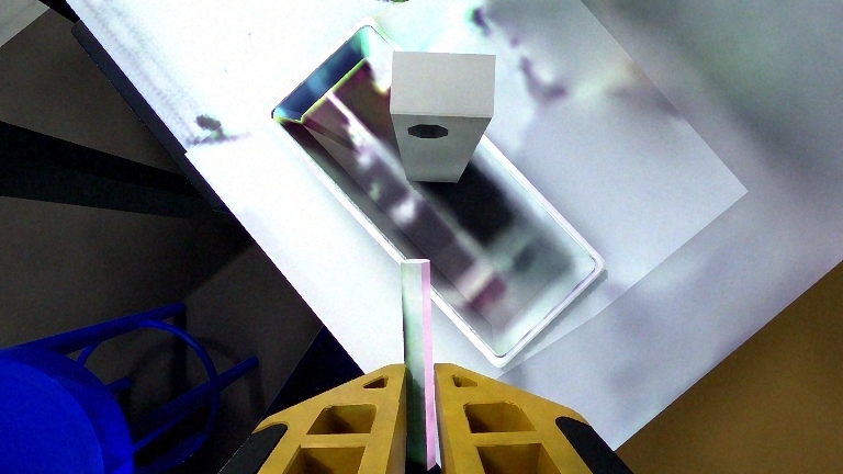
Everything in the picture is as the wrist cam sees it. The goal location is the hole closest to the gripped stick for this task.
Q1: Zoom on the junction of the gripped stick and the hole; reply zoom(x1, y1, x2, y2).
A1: zoom(250, 40, 580, 370)
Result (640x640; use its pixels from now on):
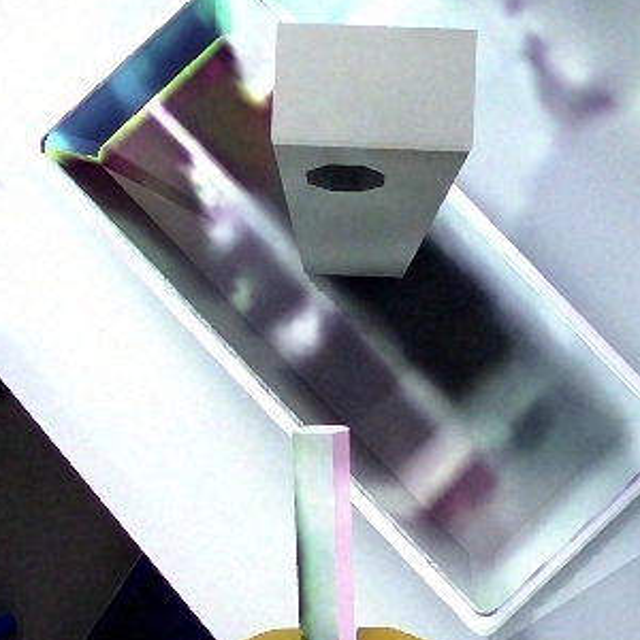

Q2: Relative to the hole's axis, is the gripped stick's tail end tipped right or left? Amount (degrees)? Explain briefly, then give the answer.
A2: Leading end at (320, 429)
20 mm back along its center line: (325, 575)
If it were straight, that would be at (314, 580)
The difference has a component of 11.1 px right
At about 7.51 px/mm, that's 11.1 / 7.51 = 1.5 mm
Its tail end leans asin(1.5 / 20) = 4° that way, so its leading end points left
So: Right, 4°

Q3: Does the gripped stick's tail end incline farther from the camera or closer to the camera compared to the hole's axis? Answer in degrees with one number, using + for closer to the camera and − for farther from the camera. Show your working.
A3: Leading end at (320, 429)
20 mm back along its center line: (325, 575)
If it were straight, that would be at (314, 580)
The difference has a component of 4.2 px farther from the camera
At about 2.01 px/mm, that's 4.2 / 2.01 = 2.1 mm
Its tail end leans asin(2.1 / 20) = 6° that way, so its leading end points closer to the camera
So: -6

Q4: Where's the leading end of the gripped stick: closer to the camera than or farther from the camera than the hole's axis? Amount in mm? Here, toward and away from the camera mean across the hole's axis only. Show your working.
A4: Leading end at (320, 429), hole at (345, 179)
Gap along the axis ≈ 32.9 mm
Pushed straight in, it lands at (331, 184)
Its miss has a component of 5.8 px farther from the camera
Scale that way ≈ 2.53 px/mm
Offset = 5.8 / 2.53 = 2.3 mm
So: Farther, 2.3 mm
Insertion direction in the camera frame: [0.04, -1.00, 0.03]
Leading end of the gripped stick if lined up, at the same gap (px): (335, 430)
